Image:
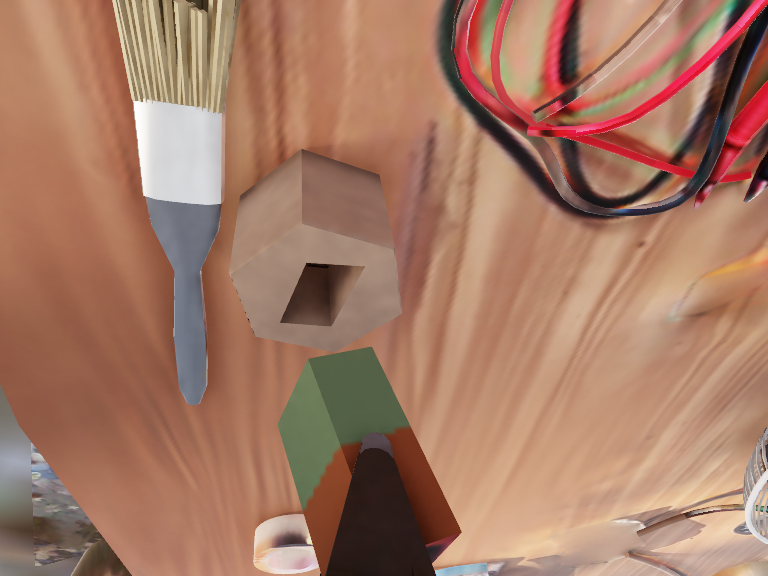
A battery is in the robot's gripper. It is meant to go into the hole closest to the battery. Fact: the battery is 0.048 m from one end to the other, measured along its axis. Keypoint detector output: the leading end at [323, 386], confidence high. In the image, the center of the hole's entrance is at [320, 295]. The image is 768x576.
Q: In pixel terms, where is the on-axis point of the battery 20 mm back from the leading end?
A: [348, 454]

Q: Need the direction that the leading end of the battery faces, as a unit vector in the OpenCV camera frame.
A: [-0.37, -0.67, 0.65]

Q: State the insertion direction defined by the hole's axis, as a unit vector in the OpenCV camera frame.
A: [-0.12, -0.68, 0.72]

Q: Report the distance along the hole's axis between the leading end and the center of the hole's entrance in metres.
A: 0.0353 m

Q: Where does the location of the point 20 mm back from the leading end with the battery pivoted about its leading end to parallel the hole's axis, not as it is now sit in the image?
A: [326, 457]

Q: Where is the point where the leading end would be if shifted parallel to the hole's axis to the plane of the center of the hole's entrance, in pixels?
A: [319, 291]

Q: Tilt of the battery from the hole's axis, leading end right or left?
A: Left

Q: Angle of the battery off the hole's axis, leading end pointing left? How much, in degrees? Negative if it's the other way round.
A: +15

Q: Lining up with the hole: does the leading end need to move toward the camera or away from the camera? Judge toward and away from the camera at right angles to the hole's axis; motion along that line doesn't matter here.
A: Away

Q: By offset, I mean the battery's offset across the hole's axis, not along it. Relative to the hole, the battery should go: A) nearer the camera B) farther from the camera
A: B

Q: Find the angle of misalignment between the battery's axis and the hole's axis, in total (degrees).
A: 15°
